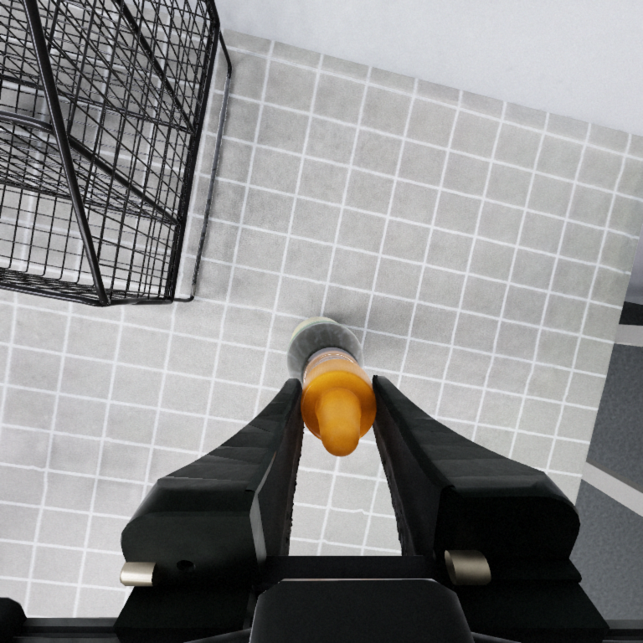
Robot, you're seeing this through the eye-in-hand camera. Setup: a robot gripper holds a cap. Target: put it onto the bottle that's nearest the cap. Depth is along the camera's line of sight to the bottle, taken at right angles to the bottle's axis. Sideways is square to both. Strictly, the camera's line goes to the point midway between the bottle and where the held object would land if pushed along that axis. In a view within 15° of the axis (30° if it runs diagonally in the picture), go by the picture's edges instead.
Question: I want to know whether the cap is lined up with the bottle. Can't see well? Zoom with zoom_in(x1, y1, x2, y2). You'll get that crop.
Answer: zoom_in(230, 320, 400, 490)
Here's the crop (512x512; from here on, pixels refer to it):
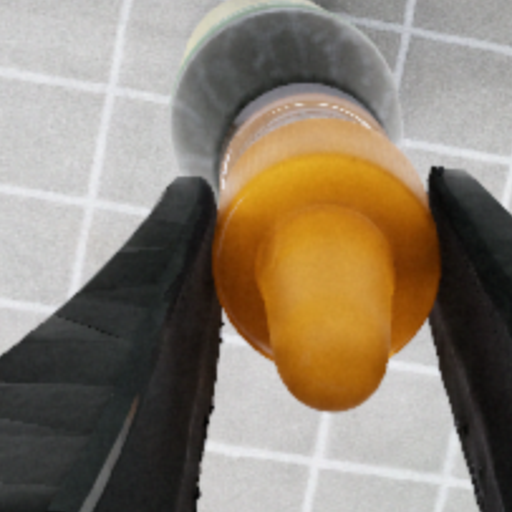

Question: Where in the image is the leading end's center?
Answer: [323, 219]

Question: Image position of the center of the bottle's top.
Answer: [312, 188]

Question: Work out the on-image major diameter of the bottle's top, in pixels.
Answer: 151

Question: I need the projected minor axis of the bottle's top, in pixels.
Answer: 144

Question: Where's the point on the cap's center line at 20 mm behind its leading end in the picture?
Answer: [326, 273]

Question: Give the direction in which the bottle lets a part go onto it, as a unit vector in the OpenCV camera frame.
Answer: [-0.07, -0.06, 1.00]

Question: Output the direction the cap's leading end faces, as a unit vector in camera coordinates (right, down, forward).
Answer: [0.04, -0.07, 1.00]

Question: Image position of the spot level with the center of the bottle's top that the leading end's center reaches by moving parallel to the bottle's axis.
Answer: [310, 186]

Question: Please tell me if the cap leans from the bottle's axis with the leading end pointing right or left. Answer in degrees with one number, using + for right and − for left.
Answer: 6.0

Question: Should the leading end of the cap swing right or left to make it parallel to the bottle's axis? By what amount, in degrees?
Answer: 6.0 degrees left

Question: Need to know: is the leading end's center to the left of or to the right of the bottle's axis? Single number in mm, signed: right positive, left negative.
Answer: -0.3

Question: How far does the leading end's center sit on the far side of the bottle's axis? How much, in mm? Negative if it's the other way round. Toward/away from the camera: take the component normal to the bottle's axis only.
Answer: -0.5
